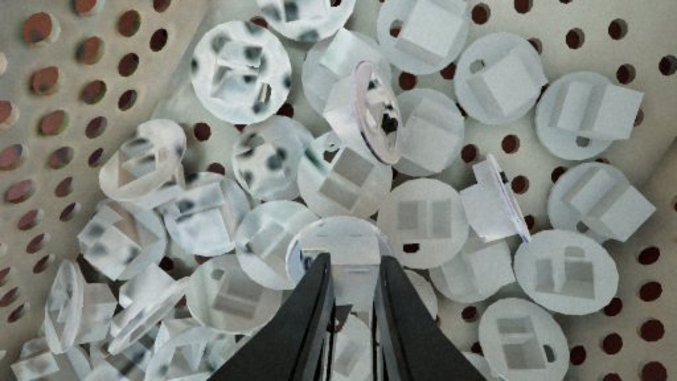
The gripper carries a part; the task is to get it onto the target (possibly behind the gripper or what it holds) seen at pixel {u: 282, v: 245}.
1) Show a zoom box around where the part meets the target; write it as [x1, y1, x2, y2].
[180, 51, 510, 381]
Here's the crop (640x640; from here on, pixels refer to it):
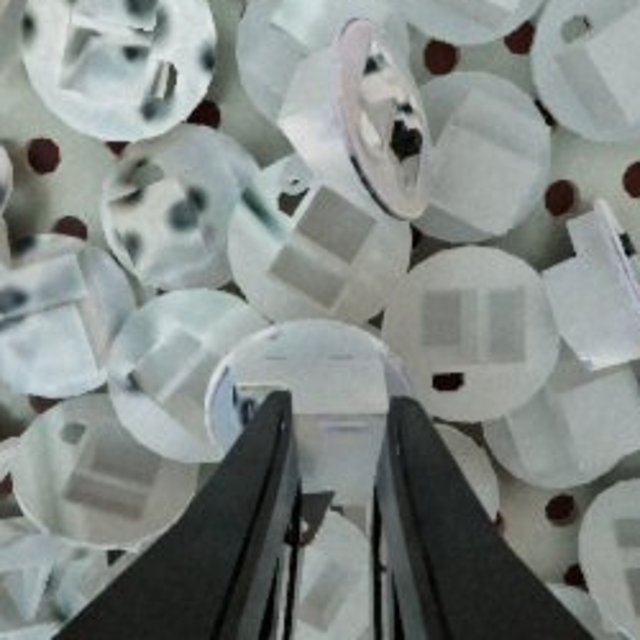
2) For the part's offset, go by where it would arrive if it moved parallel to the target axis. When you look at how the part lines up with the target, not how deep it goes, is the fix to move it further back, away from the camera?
Yes
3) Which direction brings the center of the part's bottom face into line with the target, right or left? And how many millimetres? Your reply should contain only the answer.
left, 19.9 mm
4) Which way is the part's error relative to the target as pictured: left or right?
Right
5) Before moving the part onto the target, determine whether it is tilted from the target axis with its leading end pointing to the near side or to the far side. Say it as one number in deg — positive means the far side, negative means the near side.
-16
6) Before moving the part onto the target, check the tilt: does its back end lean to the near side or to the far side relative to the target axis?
far side
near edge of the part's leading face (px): [331, 316]
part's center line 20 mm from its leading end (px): [312, 493]
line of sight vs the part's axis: 36°
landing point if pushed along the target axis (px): [307, 374]
